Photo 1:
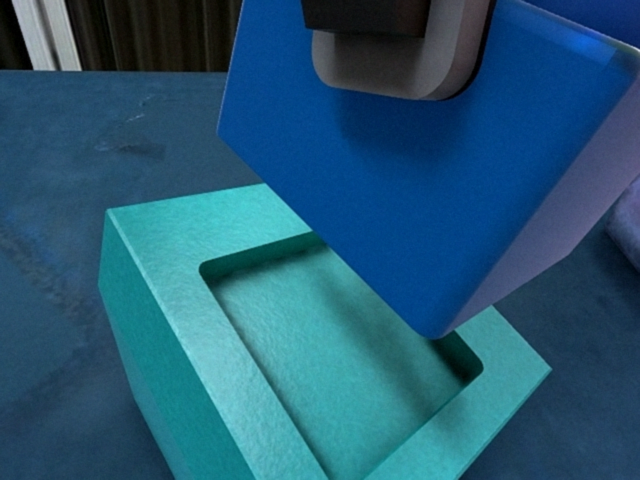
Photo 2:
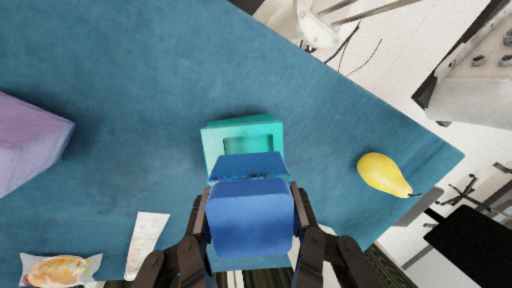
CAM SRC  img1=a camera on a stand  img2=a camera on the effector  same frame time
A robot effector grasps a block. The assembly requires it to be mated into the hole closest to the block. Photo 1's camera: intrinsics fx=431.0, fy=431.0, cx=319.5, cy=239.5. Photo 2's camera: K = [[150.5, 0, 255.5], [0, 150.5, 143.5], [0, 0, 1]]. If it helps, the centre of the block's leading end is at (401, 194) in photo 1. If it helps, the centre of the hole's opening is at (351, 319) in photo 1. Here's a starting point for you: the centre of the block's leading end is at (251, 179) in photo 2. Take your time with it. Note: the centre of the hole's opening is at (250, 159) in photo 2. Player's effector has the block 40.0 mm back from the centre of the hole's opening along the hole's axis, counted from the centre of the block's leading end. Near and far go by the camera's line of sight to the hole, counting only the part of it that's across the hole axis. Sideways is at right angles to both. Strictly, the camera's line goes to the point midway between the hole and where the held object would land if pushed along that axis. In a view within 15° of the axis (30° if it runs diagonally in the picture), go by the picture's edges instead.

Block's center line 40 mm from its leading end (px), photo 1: (496, 12)
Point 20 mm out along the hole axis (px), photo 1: (385, 277)
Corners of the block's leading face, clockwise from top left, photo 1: (210, 129), (389, 125), (572, 252), (428, 347)
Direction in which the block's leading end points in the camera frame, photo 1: [-0.32, 0.76, 0.56]
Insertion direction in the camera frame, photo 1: [-0.39, 0.66, 0.64]
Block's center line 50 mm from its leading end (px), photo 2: (251, 217)
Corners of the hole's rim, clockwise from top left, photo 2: (222, 137), (272, 133), (275, 179), (228, 184)
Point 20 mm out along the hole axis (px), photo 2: (250, 165)
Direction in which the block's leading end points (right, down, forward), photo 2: [-0.04, -0.37, 0.93]
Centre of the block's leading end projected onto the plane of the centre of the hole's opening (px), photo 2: (250, 166)
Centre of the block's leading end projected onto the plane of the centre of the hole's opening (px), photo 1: (331, 294)

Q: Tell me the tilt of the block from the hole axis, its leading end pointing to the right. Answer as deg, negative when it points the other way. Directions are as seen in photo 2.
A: +0.8

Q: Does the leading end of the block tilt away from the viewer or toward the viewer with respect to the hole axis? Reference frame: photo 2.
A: Toward

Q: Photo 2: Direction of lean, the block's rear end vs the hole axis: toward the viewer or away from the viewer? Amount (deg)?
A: Away, 8.4°

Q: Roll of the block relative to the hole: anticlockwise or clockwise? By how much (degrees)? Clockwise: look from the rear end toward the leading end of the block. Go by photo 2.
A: Clockwise, 0.8°

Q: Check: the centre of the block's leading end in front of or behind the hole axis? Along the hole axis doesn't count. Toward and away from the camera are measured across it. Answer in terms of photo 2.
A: Behind

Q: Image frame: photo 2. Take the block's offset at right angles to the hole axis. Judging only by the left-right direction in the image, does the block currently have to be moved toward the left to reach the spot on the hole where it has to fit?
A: Yes

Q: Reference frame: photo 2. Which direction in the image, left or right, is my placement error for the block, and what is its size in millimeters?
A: Right, 0.7 mm

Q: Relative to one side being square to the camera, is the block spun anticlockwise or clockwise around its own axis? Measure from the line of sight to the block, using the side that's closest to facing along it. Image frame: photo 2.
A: Anticlockwise
